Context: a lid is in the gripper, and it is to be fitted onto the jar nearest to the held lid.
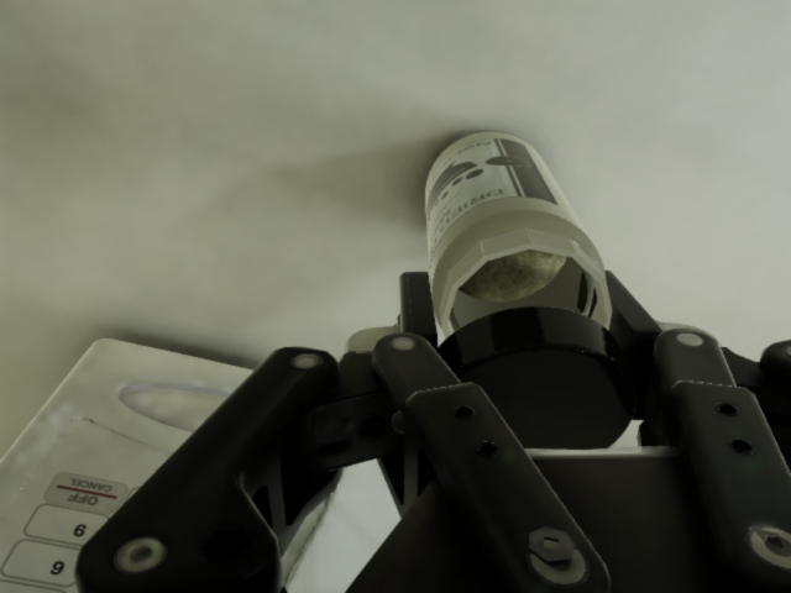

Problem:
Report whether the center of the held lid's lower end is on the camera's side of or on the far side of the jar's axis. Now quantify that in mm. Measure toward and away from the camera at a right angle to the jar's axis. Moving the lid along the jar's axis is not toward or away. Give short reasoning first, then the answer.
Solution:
Leading end at (521, 378), jar at (526, 321)
Gap along the axis ≈ 6.3 mm
Pushed straight on, it lands at (517, 362)
Its miss has a component of 37.5 px away from the camera
Scale that way ≈ 3.62 px/mm
Offset = 37.5 / 3.62 = 10.4 mm
=> 10.4 mm to the far side
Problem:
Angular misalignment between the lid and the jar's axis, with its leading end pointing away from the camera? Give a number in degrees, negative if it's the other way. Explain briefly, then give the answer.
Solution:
If it were straight, the lid would be seen about 37° from end-on
It's seen about 49° from end-on
Its tail end leans 49 - 37 = 12° away from the camera, so its leading end points towards the camera
=> -12
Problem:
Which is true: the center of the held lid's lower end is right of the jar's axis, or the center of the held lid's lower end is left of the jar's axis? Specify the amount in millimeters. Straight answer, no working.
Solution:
4.5 mm left
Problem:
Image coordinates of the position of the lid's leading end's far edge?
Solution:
(539, 435)
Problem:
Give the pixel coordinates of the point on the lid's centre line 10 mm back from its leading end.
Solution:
(529, 413)
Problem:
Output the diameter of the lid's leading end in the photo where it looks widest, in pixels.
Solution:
200
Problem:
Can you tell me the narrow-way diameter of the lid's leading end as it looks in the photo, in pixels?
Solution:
130
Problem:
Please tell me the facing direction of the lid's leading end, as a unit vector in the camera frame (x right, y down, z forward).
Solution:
[-0.02, -0.66, 0.75]
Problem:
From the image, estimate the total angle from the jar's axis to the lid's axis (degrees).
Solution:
13
